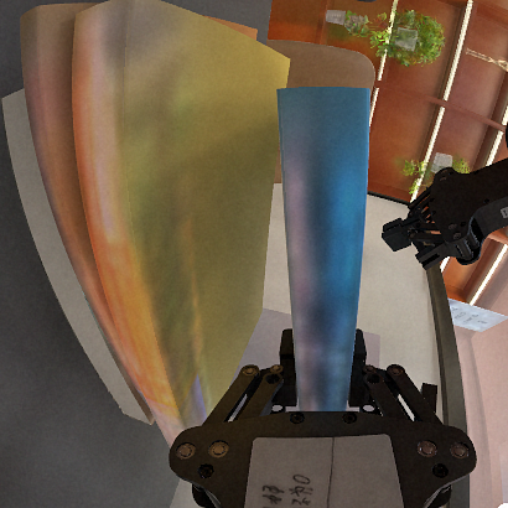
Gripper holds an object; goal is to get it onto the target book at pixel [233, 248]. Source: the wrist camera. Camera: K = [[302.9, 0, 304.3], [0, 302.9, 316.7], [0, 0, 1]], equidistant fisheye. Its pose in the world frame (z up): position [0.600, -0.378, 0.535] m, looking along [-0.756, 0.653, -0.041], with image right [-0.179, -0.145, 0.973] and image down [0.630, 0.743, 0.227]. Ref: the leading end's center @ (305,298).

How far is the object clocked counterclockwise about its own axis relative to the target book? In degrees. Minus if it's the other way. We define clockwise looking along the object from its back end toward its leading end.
-1
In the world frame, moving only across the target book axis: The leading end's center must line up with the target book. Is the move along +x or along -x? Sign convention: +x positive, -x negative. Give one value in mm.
16.7
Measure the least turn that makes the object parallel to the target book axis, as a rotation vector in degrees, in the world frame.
[-10, 8, 0]
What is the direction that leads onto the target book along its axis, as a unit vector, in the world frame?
[0.00, 0.00, -1.00]
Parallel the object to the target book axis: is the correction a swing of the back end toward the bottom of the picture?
yes
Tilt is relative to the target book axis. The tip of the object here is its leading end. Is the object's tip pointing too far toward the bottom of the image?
Yes
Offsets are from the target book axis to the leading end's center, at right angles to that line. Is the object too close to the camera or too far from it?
Too far
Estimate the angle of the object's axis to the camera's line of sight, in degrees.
87 degrees
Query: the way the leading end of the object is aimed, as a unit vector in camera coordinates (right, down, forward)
[-1.00, 0.00, 0.05]
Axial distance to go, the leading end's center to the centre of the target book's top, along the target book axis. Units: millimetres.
40.8 mm
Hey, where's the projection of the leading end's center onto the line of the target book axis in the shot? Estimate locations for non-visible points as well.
(309,264)
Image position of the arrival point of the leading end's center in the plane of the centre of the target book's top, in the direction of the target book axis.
(242,284)
